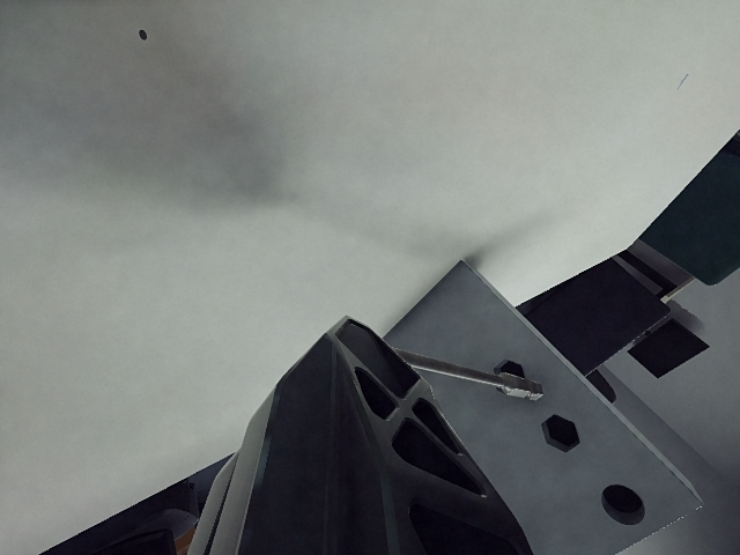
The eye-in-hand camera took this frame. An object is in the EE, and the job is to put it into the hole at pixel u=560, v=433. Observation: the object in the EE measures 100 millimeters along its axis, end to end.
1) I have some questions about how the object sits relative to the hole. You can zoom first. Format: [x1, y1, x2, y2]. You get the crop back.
[430, 320, 610, 500]
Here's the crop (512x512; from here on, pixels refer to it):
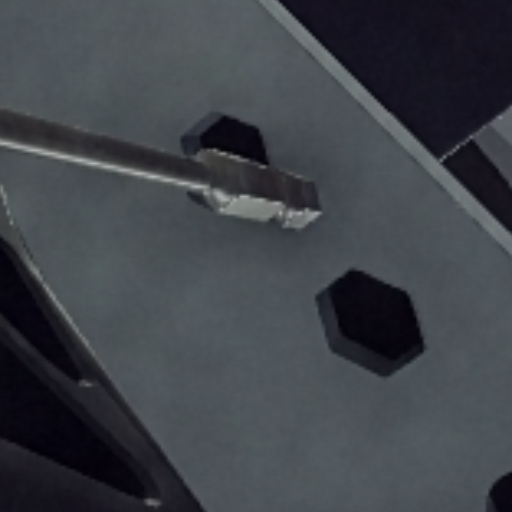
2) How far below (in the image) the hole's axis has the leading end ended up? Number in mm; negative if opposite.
-16.0
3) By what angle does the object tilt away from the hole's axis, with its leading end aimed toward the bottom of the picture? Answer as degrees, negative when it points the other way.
9
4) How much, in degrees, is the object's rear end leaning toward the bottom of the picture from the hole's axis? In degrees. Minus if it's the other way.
-9
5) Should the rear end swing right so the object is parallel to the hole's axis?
yes
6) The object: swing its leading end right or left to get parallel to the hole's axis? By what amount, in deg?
10° left
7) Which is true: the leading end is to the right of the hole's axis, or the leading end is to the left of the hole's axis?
left
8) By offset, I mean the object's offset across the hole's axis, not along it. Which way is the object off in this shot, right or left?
It's off to the left.
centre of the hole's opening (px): (368, 322)
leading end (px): (296, 200)
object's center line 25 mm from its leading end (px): (212, 180)
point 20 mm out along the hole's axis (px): (348, 352)
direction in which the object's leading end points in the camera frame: [0.69, 0.31, 0.65]
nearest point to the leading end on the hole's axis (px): (357, 339)
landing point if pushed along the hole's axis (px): (311, 194)
